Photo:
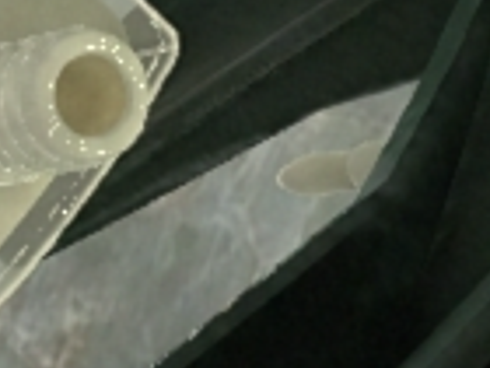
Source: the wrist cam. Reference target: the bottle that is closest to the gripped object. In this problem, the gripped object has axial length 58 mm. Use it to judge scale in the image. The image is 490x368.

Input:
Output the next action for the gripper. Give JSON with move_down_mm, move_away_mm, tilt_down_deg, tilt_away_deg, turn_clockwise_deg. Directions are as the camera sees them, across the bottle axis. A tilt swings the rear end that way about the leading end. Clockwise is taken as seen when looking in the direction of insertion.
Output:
{"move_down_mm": -9.2, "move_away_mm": -9.0, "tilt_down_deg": 0, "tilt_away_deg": 4, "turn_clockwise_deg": 0}
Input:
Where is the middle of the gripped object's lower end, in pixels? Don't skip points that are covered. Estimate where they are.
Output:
[290, 177]
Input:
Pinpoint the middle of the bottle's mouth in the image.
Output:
[93, 94]
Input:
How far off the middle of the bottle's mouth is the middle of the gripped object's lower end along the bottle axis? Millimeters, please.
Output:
11.5 mm
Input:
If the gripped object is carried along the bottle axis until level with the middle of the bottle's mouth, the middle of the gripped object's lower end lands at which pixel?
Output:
[205, 190]
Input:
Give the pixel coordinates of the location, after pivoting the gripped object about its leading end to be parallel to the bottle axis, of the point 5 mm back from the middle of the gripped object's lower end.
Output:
[330, 172]
